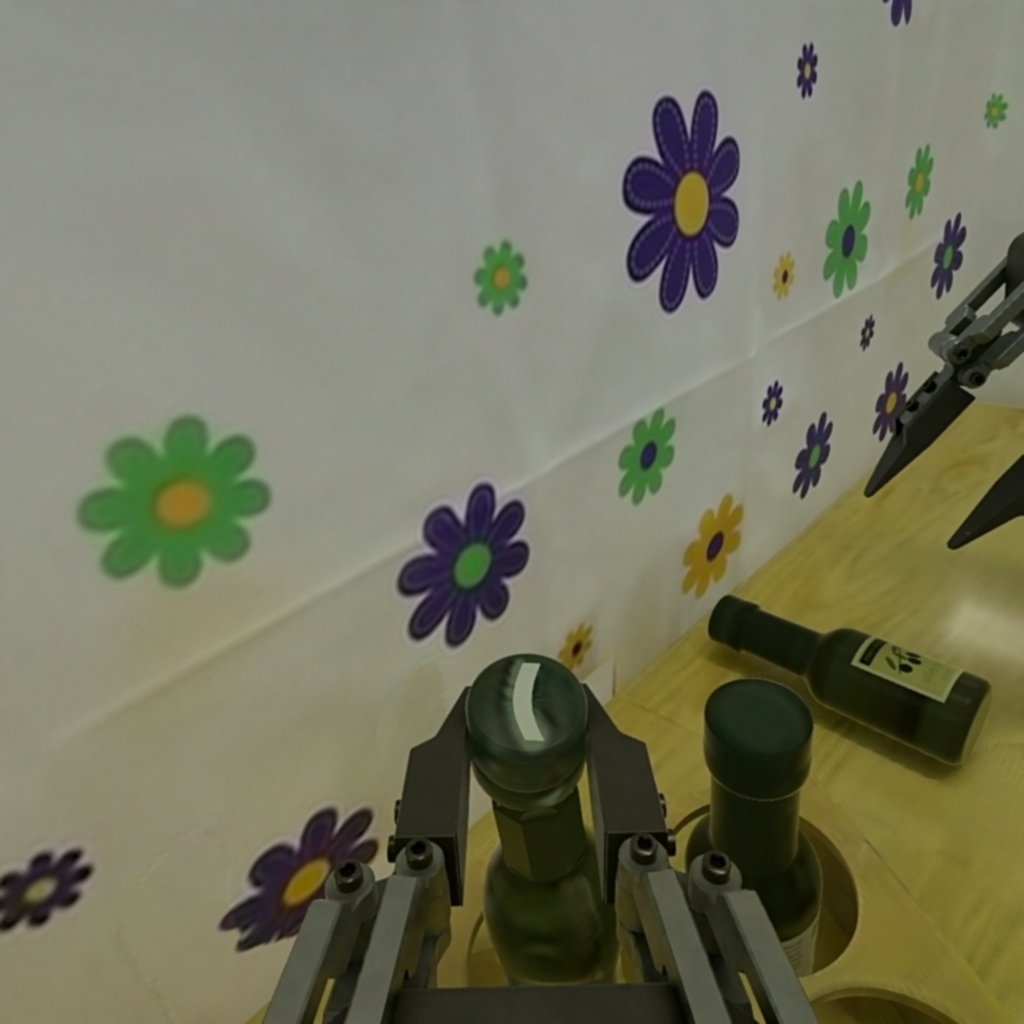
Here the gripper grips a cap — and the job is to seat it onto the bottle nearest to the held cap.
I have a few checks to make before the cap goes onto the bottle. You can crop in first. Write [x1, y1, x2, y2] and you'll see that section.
[440, 620, 680, 860]
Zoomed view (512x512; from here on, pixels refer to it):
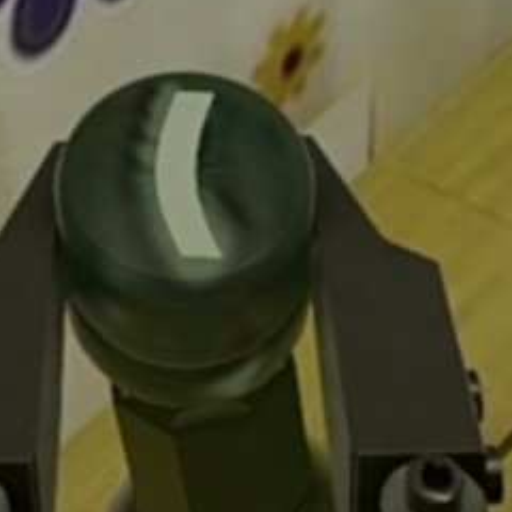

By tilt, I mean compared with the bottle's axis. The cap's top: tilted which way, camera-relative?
Toward the camera.

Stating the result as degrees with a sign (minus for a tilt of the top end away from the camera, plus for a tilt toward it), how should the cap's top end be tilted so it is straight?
-13°

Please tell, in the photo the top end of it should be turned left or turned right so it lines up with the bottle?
left

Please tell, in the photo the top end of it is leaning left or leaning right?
right
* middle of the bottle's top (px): (198, 351)
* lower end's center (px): (187, 294)
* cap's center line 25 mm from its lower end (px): (184, 187)
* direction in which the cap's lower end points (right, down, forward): [0.03, 0.74, 0.67]
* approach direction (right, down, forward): [0.14, 0.86, 0.49]
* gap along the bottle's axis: 11.5 mm
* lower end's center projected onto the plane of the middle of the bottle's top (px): (199, 353)
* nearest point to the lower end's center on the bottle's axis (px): (187, 292)
